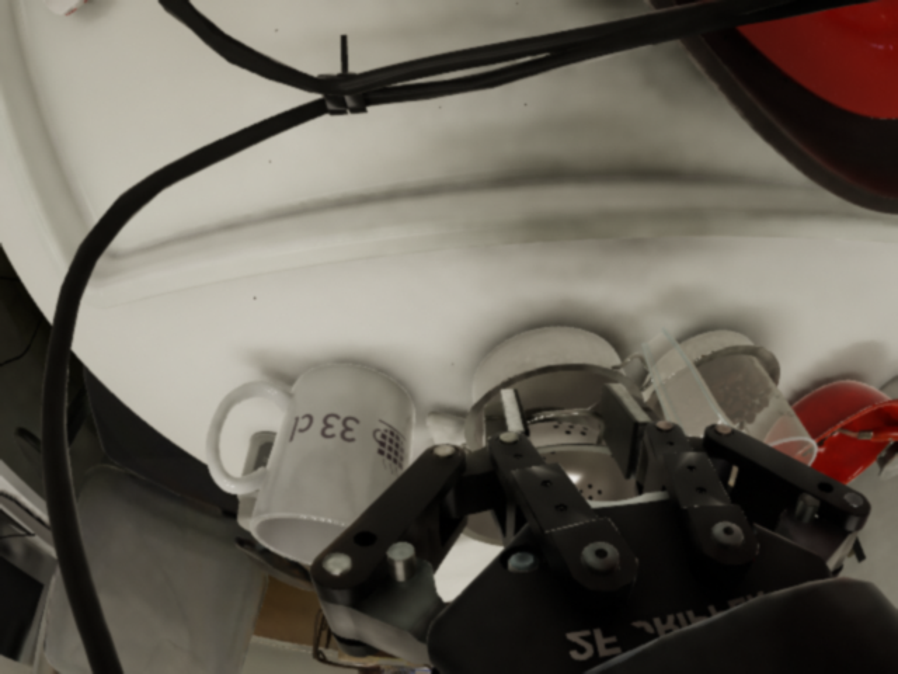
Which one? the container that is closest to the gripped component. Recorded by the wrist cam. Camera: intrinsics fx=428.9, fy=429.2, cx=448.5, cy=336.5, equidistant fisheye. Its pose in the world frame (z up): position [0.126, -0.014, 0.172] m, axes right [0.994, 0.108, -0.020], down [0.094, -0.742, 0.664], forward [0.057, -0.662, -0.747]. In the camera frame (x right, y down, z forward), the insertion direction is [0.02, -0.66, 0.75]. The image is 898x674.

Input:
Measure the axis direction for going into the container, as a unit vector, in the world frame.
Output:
[0.00, 0.00, -1.00]
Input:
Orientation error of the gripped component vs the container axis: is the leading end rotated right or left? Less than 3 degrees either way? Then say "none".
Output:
none
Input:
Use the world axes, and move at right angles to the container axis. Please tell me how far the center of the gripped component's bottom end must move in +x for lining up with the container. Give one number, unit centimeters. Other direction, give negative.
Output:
0.93
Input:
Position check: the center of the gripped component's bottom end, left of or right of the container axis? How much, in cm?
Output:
left, 1.01 cm
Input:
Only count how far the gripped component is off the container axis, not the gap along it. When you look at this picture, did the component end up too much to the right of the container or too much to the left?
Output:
left
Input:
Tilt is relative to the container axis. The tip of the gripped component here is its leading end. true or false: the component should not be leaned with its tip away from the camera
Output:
true
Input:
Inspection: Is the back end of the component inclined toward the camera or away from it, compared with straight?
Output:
The back end is inclined 3° toward the camera.
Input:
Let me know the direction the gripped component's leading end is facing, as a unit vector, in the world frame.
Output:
[0.01, -0.05, -1.00]
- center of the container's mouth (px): (556, 429)
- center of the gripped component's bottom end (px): (539, 441)
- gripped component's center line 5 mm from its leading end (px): (540, 448)
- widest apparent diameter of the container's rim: 165 px
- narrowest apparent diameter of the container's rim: 96 px
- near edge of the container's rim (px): (548, 373)
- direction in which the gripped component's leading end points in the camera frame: [0.02, -0.63, 0.78]
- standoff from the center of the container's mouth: 0.56 cm
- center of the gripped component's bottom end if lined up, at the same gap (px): (557, 437)
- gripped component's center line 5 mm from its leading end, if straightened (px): (540, 448)
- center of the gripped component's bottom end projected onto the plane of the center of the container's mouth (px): (537, 432)
